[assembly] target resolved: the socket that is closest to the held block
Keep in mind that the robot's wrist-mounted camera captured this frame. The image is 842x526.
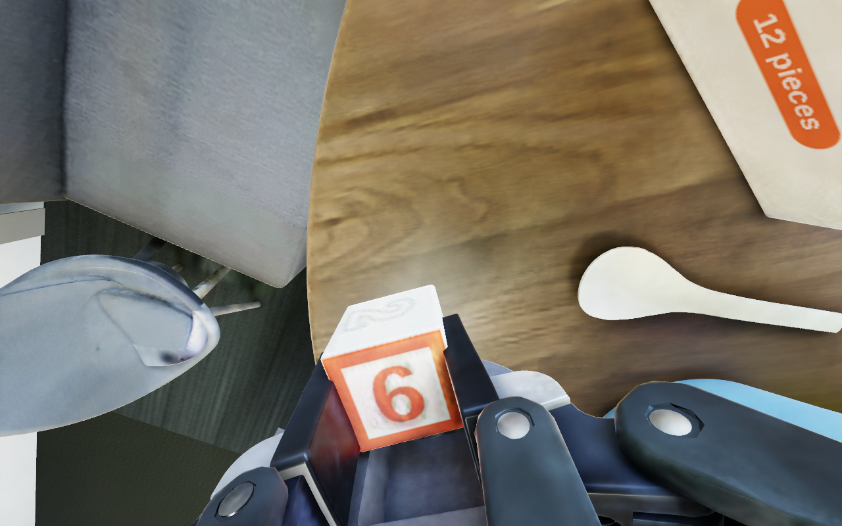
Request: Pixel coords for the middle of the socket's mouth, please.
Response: [428, 444]

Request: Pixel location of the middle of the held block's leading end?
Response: [414, 399]

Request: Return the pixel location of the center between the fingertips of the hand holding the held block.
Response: [400, 360]

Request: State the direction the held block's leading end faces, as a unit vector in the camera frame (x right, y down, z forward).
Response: [0.26, 0.93, 0.26]

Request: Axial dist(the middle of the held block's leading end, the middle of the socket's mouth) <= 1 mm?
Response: no

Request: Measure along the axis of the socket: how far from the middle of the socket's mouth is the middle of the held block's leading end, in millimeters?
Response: 5.3 mm

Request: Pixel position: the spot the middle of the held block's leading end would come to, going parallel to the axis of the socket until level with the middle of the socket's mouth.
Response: [418, 413]

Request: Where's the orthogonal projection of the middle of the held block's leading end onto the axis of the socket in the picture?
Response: [424, 430]

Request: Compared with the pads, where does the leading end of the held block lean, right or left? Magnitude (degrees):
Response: 0°

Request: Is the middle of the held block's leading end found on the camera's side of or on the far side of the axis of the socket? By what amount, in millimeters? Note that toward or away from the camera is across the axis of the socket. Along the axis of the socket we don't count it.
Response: 11.6 mm to the far side

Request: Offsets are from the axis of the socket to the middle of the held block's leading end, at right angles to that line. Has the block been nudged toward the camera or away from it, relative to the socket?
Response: Away from it

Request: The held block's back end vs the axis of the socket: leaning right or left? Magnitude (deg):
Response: 1° left

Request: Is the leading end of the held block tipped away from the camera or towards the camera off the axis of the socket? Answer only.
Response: towards

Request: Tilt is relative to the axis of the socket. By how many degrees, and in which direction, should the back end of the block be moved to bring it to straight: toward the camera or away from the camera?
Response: 4°, toward the camera

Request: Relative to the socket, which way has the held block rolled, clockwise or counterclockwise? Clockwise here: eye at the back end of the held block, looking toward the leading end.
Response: counterclockwise

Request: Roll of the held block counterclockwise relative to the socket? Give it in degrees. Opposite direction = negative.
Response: 2

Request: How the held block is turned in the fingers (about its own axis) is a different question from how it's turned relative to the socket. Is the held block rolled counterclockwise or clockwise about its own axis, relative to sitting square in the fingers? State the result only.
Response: clockwise

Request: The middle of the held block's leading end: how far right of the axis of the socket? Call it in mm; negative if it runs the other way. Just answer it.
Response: -0.1
